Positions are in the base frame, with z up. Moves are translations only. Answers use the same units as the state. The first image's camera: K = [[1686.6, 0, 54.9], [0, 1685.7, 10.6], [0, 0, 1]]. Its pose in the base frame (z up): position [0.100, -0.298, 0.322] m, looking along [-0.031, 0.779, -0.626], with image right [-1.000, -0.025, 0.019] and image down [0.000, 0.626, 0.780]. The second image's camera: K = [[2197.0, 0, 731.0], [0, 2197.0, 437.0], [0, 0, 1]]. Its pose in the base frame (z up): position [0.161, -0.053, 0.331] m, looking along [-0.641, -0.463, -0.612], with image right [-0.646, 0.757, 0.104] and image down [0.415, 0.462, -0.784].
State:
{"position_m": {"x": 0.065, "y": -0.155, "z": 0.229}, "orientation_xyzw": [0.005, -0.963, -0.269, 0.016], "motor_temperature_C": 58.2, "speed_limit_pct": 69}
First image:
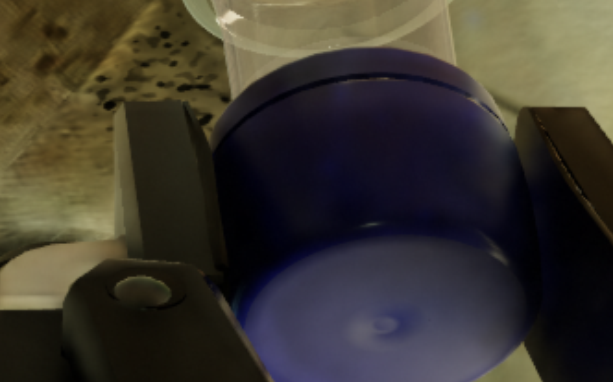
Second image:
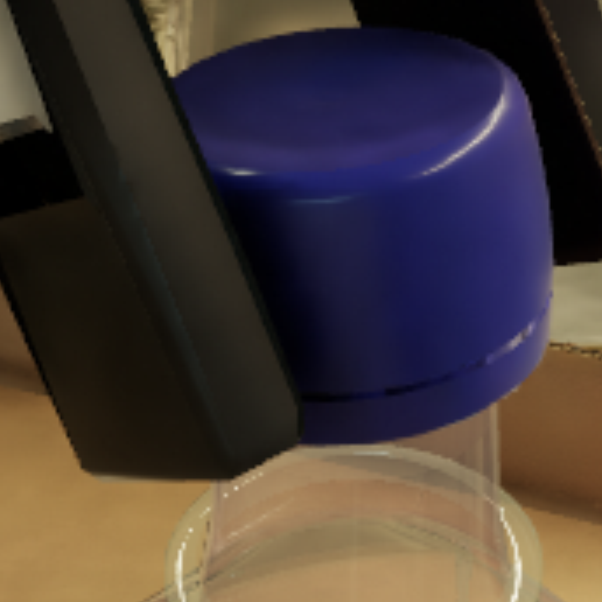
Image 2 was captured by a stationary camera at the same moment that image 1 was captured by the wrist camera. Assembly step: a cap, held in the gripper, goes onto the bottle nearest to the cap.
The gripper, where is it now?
{"x": 0.065, "y": -0.155, "z": 0.229}

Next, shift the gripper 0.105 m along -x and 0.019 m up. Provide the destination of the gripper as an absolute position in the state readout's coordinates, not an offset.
{"x": -0.040, "y": -0.155, "z": 0.248}
